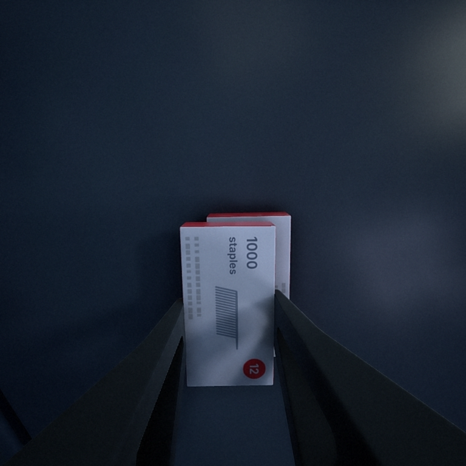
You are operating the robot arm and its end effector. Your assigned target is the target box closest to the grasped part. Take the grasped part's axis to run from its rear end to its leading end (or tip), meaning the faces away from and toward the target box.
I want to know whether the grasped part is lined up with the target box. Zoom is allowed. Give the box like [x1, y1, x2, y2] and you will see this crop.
[110, 210, 350, 450]
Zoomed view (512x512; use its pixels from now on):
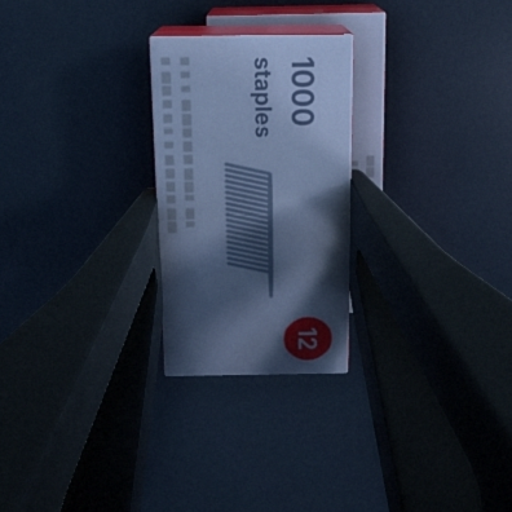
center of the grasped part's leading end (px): [254, 186]
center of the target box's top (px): [297, 172]
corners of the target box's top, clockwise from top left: [203, 13], [388, 9], [382, 315], [216, 317]
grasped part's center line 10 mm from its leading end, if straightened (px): [252, 208]
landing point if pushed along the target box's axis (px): [254, 181]
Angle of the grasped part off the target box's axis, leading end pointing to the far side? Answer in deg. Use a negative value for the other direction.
1.0
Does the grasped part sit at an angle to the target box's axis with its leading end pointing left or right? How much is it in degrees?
left, 1.4°
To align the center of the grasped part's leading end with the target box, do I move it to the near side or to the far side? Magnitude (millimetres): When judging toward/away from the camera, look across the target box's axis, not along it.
near side, 1.8 mm
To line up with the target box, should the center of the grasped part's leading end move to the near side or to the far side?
near side
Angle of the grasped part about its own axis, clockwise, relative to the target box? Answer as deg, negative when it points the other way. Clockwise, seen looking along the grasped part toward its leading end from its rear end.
0.7
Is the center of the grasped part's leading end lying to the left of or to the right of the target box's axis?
left
